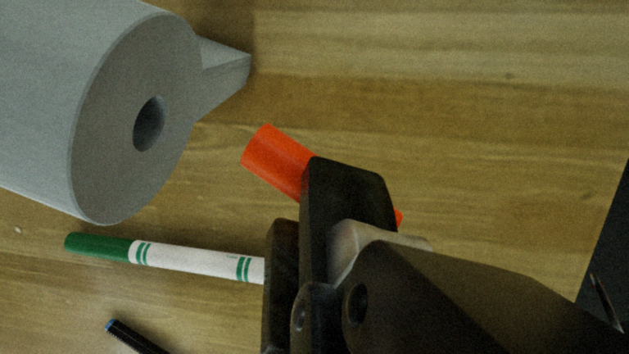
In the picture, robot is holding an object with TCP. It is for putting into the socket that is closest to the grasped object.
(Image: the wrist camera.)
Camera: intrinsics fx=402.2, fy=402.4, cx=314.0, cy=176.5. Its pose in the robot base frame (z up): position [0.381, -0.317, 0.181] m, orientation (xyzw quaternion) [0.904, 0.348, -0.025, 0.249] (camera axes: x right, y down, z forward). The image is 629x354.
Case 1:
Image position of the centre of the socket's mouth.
(150, 124)
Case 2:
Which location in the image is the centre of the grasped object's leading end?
(254, 143)
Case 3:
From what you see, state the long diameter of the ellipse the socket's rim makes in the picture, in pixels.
58
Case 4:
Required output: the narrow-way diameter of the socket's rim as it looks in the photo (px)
28
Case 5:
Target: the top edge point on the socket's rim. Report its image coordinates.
(160, 96)
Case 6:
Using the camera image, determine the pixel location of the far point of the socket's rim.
(163, 128)
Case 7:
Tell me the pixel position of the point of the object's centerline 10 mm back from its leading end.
(283, 163)
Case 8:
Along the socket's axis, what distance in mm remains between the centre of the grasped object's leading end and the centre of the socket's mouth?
31 mm
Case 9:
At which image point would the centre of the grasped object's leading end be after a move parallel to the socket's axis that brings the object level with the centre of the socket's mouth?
(156, 107)
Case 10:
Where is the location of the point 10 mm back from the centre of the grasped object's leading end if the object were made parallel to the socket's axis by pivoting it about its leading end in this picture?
(287, 156)
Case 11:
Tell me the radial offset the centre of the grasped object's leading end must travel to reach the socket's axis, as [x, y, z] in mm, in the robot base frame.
[1.8, -4.4, 2.5]
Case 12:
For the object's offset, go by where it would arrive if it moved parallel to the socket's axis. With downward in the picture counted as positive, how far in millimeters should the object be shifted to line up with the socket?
+5 mm
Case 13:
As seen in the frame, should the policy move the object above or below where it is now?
Below
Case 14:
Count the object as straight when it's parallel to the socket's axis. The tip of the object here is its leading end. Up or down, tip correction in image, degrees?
Down 13°
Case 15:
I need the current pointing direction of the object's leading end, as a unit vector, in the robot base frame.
[-0.98, -0.19, -0.10]
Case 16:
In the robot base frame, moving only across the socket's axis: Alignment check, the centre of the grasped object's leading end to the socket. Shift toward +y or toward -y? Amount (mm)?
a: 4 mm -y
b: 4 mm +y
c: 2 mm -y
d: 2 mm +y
a
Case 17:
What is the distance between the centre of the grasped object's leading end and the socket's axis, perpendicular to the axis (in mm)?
5
